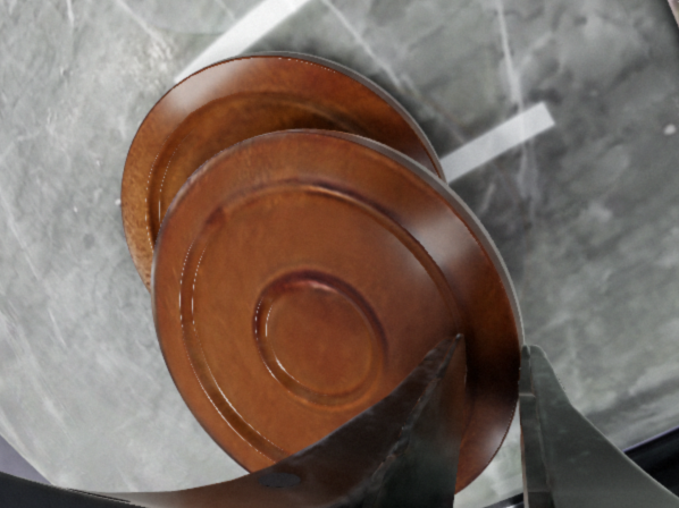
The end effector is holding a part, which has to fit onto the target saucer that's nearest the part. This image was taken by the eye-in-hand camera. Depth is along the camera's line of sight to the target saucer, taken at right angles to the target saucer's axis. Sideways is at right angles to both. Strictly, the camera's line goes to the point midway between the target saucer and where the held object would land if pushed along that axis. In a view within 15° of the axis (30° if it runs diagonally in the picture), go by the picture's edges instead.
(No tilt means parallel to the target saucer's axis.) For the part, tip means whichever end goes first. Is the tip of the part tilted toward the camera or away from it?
away
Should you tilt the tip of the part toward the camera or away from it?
toward
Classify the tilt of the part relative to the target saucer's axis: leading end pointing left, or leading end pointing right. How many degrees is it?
right, 16 deg
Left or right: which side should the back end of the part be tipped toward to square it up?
Right
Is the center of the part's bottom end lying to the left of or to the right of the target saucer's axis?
right
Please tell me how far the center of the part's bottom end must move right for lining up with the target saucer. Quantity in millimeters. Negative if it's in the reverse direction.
-26.8
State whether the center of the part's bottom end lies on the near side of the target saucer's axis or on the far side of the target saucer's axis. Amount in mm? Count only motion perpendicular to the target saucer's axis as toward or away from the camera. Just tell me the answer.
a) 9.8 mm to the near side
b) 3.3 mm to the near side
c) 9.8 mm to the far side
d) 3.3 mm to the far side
d
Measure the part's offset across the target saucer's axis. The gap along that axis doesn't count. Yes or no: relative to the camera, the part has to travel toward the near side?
Yes
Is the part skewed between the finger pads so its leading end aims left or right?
right
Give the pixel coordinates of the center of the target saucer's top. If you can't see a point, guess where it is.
(273, 238)
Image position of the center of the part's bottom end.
(326, 333)
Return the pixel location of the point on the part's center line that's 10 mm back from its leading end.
(310, 348)
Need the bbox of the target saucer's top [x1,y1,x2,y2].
[120, 55, 452, 382]
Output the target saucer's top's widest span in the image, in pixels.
352 px
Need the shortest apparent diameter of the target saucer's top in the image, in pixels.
307 px
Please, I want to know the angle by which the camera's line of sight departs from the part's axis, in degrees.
36 deg
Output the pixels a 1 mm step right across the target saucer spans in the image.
3.2
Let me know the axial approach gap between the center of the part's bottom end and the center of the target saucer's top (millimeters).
24.5 mm
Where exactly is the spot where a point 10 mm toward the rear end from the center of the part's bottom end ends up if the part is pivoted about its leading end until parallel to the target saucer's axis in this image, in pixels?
(318, 355)
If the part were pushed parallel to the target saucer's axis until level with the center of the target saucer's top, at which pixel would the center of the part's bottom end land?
(343, 288)
